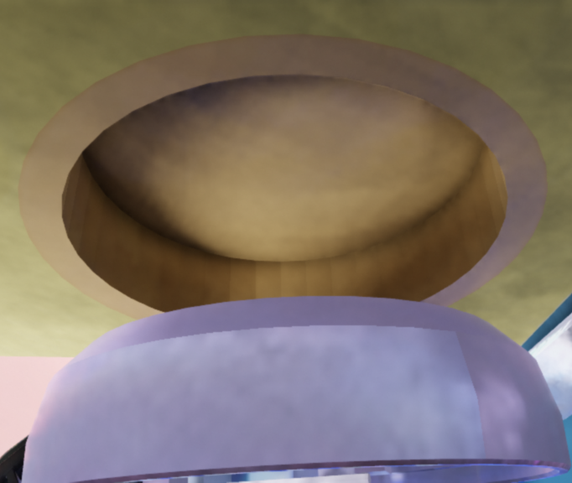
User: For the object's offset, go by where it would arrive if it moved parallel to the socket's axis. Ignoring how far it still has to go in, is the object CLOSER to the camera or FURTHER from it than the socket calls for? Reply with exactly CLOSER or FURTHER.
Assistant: CLOSER
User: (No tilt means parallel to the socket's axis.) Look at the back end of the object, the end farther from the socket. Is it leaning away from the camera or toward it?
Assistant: Away
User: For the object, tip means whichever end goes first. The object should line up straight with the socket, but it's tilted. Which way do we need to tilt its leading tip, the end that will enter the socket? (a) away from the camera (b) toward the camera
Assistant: a
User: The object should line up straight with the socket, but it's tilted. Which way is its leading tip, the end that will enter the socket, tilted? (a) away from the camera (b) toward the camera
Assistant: b
